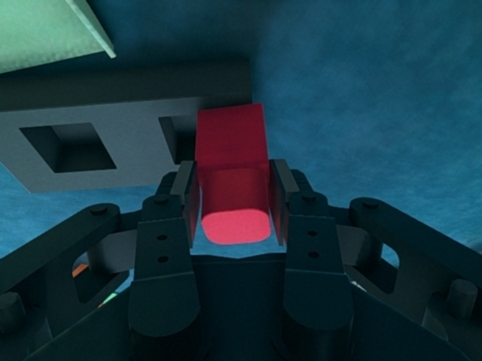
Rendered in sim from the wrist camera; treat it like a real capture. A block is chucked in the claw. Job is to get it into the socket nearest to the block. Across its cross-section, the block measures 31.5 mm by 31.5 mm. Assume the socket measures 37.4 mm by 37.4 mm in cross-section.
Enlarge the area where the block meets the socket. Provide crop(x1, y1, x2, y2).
crop(100, 10, 360, 270)
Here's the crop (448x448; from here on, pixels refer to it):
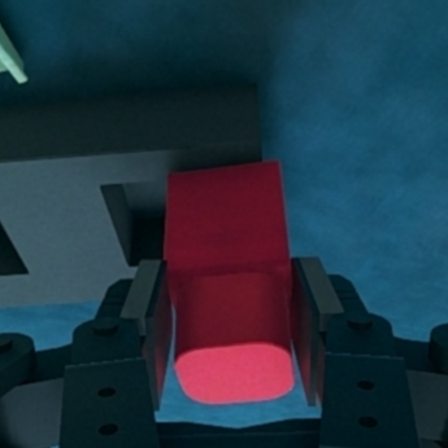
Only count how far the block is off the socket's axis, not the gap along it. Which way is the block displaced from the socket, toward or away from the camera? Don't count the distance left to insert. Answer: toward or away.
toward
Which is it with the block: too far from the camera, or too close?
Too close to the camera, 9 mm.
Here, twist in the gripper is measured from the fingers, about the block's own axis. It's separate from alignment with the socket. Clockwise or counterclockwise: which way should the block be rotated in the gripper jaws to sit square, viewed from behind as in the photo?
Clockwise
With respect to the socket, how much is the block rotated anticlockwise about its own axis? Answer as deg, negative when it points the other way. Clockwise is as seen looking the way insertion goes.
2
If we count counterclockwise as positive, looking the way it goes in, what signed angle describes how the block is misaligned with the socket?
2°
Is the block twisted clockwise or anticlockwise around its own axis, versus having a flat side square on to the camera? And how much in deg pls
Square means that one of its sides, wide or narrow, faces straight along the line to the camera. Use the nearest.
6 deg anticlockwise
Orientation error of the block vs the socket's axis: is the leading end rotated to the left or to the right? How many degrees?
0 deg
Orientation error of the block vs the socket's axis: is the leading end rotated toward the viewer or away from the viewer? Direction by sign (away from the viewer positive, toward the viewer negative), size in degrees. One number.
1
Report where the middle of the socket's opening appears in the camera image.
(174, 224)
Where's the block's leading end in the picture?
(230, 205)
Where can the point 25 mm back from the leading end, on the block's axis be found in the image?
(232, 270)
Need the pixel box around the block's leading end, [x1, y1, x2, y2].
[167, 158, 287, 246]
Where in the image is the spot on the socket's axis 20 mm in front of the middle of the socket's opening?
(172, 276)
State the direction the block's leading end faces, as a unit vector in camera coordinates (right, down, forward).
[-0.03, -0.80, 0.60]
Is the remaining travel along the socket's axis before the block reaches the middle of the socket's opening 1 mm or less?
Yes
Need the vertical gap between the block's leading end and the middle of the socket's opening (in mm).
0
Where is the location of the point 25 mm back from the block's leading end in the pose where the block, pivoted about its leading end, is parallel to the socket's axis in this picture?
(232, 271)
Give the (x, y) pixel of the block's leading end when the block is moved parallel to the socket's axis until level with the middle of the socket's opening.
(230, 204)
